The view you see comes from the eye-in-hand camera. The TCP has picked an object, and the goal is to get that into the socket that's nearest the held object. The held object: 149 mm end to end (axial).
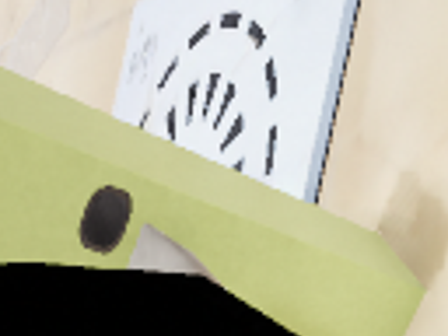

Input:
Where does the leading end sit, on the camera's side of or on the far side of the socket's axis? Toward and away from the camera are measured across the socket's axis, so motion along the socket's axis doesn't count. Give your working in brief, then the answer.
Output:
Leading end at [138, 246], socket at [105, 220]
Gap along the axis ≈ 24.4 mm
Pushed straight in, it lands at [103, 176]
Its miss has a component of 44.1 px towards the camera
Scale that way ≈ 6.93 px/mm
Offset = 44.1 / 6.93 = 6.4 mm
Answer: camera's side
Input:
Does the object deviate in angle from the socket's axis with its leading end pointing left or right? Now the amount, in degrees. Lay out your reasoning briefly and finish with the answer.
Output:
Leading end at [138, 246]
10 mm back along its center line: [176, 278]
If it were straight, that would be at [155, 279]
The difference has a component of 19.6 px right
At about 8.22 px/mm, that's 19.6 / 8.22 = 2.4 mm
Its tail end leans asin(2.4 / 10) = 14° that way, so its leading end points left
Answer: left, 14°
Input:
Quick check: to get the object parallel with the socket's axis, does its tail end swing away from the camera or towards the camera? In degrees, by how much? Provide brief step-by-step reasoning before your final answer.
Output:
Leading end at [138, 246]
10 mm back along its center line: [176, 278]
If it were straight, that would be at [155, 279]
The difference has a component of 5.7 px away from the camera
At about 7.41 px/mm, that's 5.7 / 7.41 = 0.8 mm
Its tail end leans asin(0.8 / 10) = 5° that way, so its leading end points towards the camera
Answer: towards, 5°
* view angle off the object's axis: 33°
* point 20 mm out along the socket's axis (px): [133, 277]
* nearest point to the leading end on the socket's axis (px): [140, 291]
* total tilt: 14°
